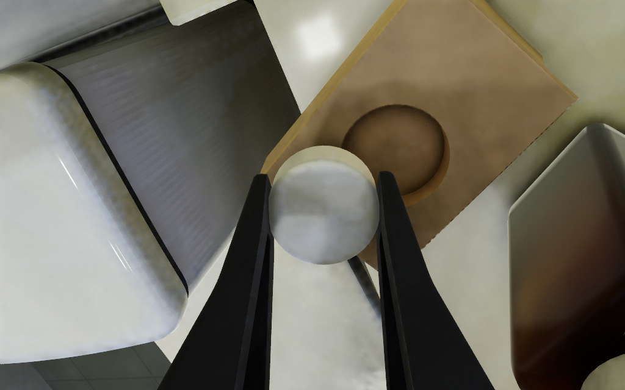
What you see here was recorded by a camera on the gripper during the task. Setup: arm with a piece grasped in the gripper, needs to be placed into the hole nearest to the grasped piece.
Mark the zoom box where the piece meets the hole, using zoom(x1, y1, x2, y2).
zoom(40, 0, 420, 380)
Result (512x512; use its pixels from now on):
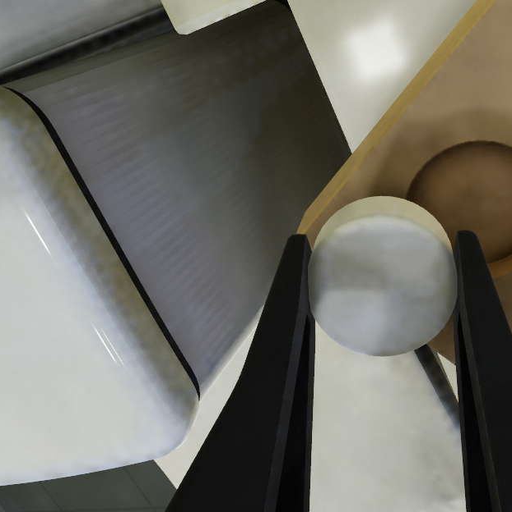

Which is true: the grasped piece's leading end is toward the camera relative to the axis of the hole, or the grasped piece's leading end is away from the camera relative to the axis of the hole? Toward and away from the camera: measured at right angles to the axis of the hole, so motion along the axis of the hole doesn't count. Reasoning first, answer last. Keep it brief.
Leading end at (382, 265), hole at (477, 213)
Gap along the axis ≈ 16.5 mm
Pushed straight in, it lands at (384, 237)
Its miss has a component of 14.9 px away from the camera
Scale that way ≈ 3.99 px/mm
Offset = 14.9 / 3.99 = 3.7 mm
So: Away

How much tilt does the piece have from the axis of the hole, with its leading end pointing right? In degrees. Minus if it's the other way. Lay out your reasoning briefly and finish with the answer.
Leading end at (382, 265)
10 mm back along its center line: (381, 280)
If it were straight, that would be at (380, 284)
The difference has a component of 1.3 px right
At about 4.95 px/mm, that's 1.3 / 4.95 = 0.3 mm
Its rear end leans asin(0.3 / 10) = 2° that way, so its leading end points left
So: -2

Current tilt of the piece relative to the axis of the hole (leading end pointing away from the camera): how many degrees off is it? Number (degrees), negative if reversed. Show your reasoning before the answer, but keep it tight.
Leading end at (382, 265)
10 mm back along its center line: (381, 280)
If it were straight, that would be at (380, 284)
The difference has a component of 3.7 px toward the camera
At about 4.51 px/mm, that's 3.7 / 4.51 = 0.8 mm
Its rear end leans asin(0.8 / 10) = 5° that way, so its leading end points away from the camera
So: 5
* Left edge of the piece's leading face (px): (312, 272)
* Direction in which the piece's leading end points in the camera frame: [0.04, -0.31, 0.95]
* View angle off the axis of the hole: 20 deg
